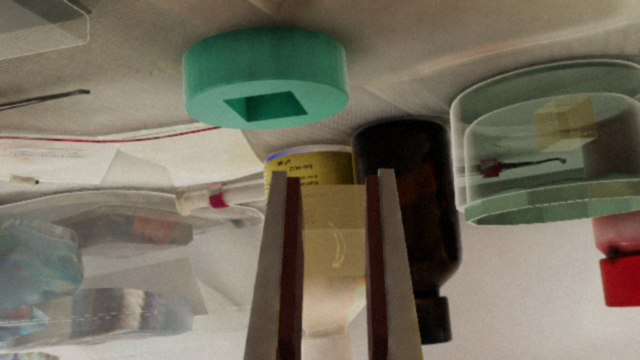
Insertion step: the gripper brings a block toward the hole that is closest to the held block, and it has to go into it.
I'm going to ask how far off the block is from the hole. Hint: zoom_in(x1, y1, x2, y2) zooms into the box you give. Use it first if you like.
zoom_in(140, 0, 440, 300)
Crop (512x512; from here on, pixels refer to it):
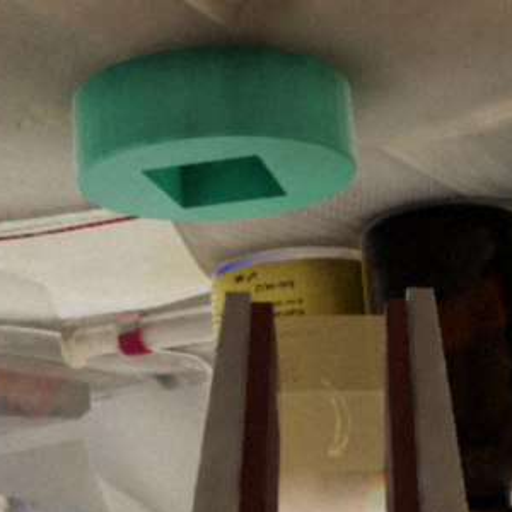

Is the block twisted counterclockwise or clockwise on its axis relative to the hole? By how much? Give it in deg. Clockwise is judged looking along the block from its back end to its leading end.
Clockwise, 11 degrees

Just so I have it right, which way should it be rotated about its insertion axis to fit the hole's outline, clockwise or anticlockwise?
Anticlockwise

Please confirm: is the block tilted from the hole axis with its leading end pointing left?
No

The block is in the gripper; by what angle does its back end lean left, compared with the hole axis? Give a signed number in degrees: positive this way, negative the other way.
+5

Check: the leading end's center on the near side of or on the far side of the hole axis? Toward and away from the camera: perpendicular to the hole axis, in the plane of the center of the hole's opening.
Near side

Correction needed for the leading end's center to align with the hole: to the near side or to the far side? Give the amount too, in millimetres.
Far side, 5.2 mm

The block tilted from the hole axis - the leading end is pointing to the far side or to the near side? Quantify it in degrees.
Far side, 29 degrees

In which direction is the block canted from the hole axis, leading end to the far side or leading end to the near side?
Far side

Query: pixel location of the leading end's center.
(330, 356)

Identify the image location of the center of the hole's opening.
(217, 183)

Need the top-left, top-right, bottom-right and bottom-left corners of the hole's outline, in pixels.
(140, 170), (257, 154), (287, 195), (183, 208)

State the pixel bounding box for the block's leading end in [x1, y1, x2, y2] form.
[274, 313, 386, 396]

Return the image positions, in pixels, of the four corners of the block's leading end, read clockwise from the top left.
(274, 314), (386, 313), (381, 395), (279, 396)

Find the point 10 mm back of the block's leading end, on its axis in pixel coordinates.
(331, 410)

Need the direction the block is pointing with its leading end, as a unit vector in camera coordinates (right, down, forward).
[0.00, -0.76, 0.65]

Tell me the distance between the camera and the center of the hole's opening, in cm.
18.1 cm

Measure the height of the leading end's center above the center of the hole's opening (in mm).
30.5 mm

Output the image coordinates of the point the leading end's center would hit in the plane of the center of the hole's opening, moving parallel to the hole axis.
(314, 167)
